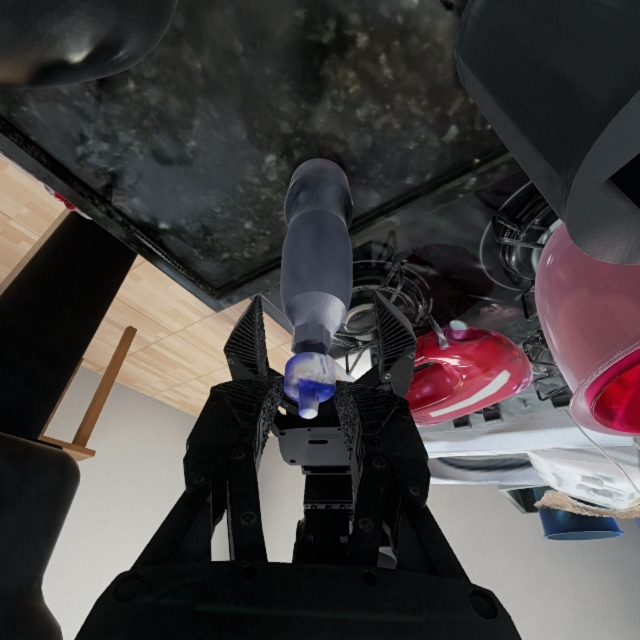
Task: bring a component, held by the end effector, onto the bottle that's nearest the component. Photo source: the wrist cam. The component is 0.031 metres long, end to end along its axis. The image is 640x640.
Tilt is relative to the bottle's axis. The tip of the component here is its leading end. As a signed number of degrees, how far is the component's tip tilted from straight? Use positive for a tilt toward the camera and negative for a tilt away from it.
-9°

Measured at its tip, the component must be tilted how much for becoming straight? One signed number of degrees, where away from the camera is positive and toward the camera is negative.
-9°

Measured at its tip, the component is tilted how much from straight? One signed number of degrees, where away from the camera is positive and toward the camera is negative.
+9°
